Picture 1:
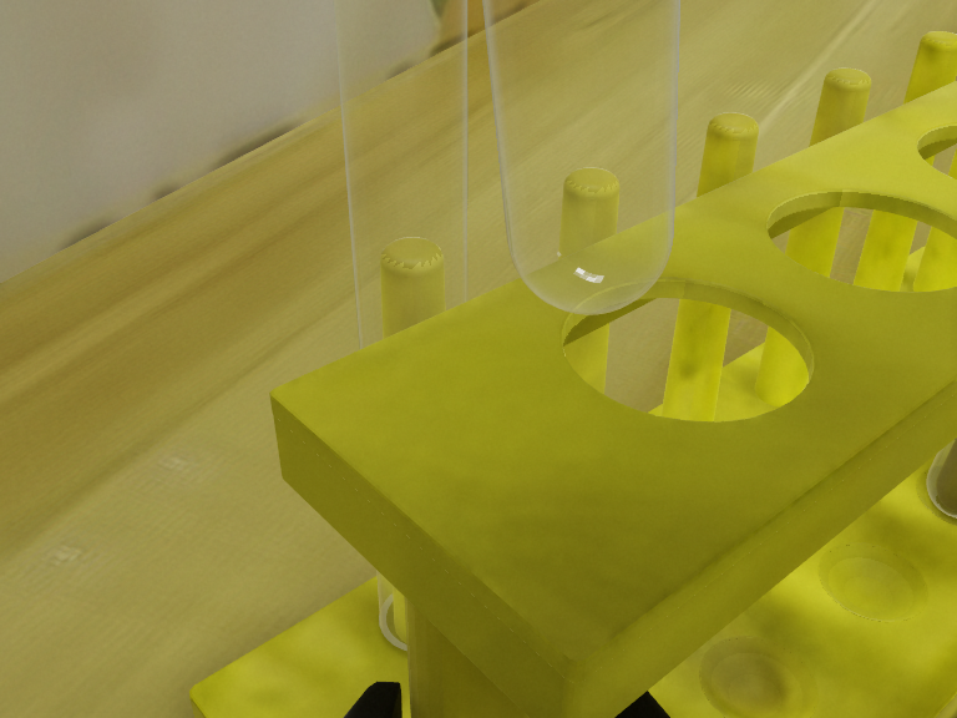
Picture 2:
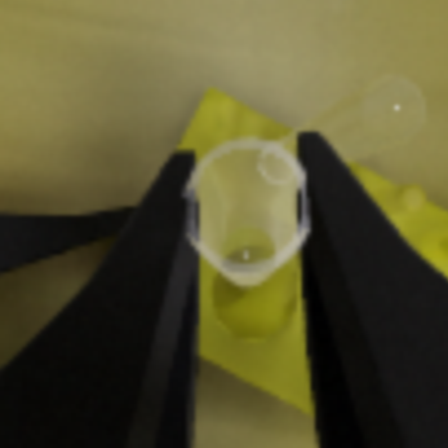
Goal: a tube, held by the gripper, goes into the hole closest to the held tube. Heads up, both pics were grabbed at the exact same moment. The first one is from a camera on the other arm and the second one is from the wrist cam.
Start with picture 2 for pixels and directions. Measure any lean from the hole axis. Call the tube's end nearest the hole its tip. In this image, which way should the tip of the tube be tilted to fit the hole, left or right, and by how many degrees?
Left, 8 degrees
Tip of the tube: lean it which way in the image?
Left
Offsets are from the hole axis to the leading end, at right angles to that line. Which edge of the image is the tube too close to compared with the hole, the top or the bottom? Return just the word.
top
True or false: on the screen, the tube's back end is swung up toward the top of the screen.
True
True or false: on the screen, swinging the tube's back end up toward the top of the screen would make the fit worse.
True
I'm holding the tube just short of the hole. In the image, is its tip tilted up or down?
Down
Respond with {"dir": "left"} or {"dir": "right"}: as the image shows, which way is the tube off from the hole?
{"dir": "left"}
